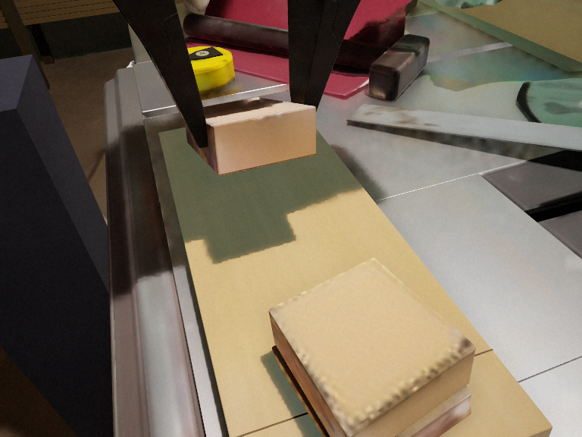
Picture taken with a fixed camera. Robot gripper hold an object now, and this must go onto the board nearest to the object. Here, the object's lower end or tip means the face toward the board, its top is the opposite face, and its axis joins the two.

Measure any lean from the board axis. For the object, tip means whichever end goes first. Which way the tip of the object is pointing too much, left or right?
It points too much to the right.
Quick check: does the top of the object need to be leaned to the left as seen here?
No.
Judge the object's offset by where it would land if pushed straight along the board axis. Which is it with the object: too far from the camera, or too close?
Too far from the camera, 21.0 mm.
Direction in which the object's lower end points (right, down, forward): [0.14, 0.93, 0.35]
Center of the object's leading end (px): (243, 148)
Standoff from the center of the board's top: 3.37 cm
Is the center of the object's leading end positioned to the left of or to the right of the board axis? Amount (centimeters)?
Left, 1.64 cm
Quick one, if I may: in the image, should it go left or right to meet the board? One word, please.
right
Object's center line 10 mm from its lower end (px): (240, 127)
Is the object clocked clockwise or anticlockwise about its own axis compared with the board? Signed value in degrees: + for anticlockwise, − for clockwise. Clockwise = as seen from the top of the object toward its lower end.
3
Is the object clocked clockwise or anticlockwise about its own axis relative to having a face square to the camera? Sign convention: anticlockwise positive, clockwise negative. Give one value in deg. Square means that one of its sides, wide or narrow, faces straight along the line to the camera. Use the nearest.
12
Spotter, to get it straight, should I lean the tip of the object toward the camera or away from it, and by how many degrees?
Away from the camera, 21°
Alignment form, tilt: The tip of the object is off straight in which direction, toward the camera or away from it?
The tip is off straight by 21° toward the camera.
